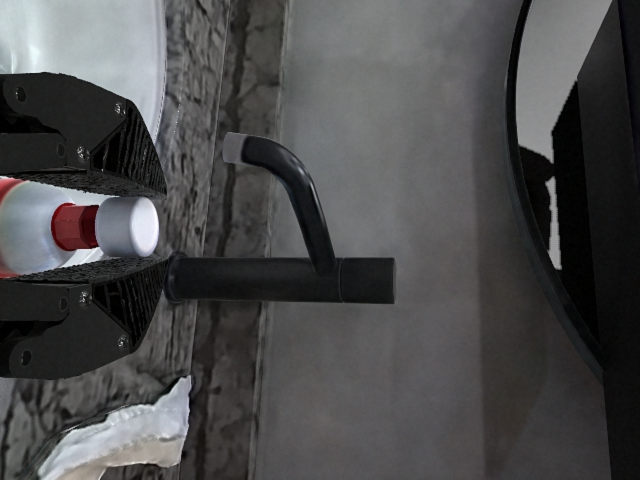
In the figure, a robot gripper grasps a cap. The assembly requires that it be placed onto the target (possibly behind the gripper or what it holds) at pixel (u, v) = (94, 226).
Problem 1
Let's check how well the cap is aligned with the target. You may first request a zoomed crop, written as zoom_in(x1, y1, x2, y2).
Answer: zoom_in(20, 160, 180, 320)
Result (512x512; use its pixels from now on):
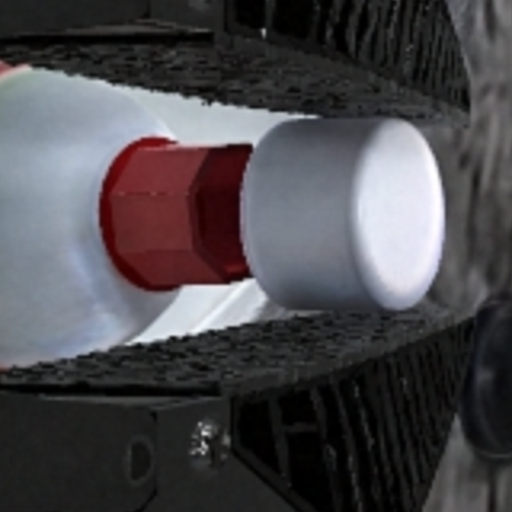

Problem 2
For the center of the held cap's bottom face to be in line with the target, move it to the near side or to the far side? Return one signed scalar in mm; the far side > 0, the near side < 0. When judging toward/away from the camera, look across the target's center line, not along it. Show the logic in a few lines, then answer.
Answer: Leading end at (288, 215), target at (238, 212)
Gap along the axis ≈ 10.0 mm
Pushed straight on, it lands at (217, 216)
Its miss has a component of 21.3 px to the near side
Scale that way ≈ 5.79 px/mm
Offset = 21.3 / 5.79 = 3.7 mm
Answer: 3.7

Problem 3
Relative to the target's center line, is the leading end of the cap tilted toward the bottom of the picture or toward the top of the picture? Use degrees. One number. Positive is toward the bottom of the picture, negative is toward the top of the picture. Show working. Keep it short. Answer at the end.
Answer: Leading end at (288, 215)
10 mm back along its center line: (369, 215)
If it were straight, that would be at (361, 213)
The difference has a component of 1.4 px toward the bottom of the picture
At about 8.47 px/mm, that's 1.4 / 8.47 = 0.2 mm
Its back end leans asin(0.2 / 10) = 1° that way, so its leading end points toward the top of the picture
Answer: -1

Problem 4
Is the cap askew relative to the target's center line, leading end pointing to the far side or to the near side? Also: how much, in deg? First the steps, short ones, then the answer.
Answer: Leading end at (288, 215)
10 mm back along its center line: (369, 215)
If it were straight, that would be at (361, 213)
The difference has a component of 8.1 px to the far side
At about 5.25 px/mm, that's 8.1 / 5.25 = 1.5 mm
Its back end leans asin(1.5 / 10) = 9° that way, so its leading end points to the near side
Answer: near side, 9°

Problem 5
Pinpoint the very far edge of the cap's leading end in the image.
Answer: (336, 214)

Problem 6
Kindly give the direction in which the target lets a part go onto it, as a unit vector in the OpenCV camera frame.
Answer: [-0.97, 0.01, 0.25]

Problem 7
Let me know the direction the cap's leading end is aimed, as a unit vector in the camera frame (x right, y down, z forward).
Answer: [-1.00, 0.00, 0.09]
